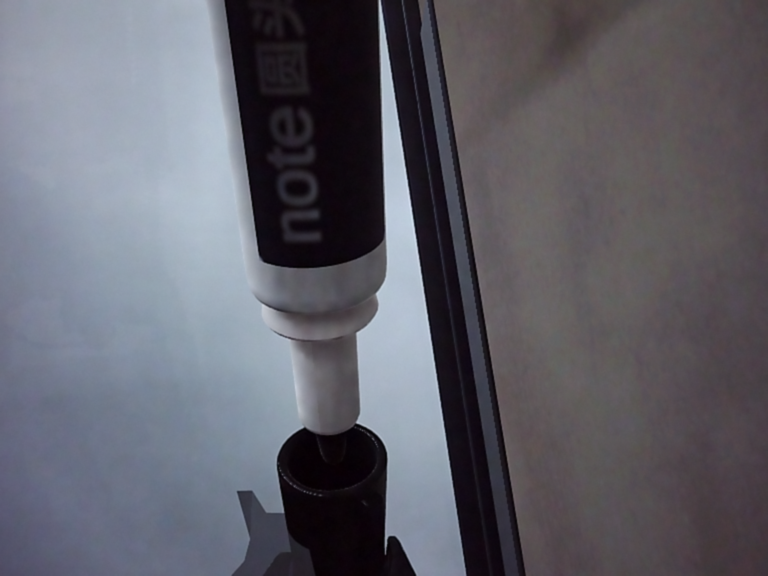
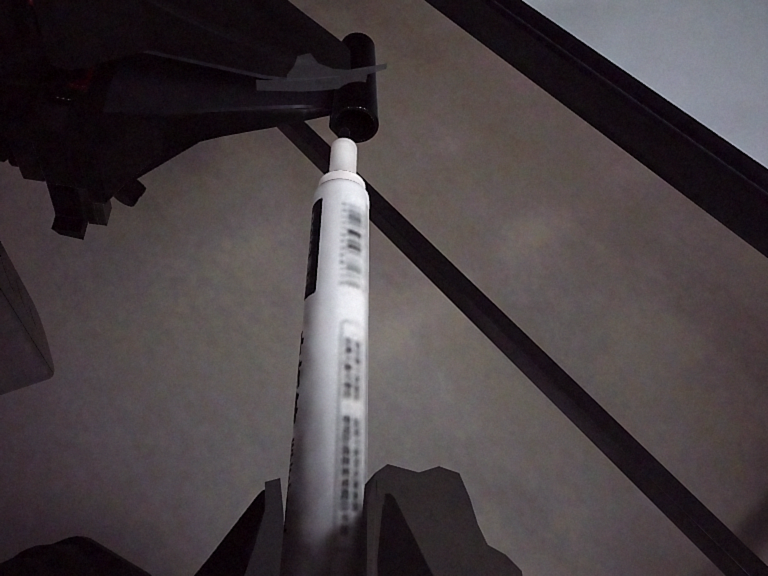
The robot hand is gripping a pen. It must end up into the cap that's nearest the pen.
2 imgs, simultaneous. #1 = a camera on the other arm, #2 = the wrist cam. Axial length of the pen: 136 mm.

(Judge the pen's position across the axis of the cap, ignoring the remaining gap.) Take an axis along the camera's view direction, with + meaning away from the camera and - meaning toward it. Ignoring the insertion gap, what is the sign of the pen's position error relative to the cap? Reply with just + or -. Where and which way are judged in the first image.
-

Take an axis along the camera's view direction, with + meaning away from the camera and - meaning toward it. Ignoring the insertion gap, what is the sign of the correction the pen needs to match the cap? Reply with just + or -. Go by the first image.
+

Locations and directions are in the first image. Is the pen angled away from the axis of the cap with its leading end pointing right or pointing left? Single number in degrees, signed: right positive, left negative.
1

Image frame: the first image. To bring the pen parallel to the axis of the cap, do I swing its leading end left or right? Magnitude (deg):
Left, 1°

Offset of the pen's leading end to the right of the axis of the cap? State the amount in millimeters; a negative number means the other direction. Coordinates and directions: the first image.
0.2

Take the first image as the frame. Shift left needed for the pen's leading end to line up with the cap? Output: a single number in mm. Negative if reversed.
0.2
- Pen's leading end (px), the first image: [334, 462]
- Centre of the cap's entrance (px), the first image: [332, 455]
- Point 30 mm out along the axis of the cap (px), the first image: [320, 249]
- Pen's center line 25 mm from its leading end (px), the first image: [318, 290]
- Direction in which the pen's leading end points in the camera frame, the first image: [0.03, 0.86, 0.51]
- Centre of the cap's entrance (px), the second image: [354, 125]
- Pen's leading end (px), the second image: [344, 128]
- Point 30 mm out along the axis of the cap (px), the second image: [352, 204]
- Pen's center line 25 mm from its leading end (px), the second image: [341, 192]
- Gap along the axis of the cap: 1.6 mm
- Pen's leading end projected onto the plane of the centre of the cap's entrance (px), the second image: [344, 124]
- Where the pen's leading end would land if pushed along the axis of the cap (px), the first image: [334, 471]
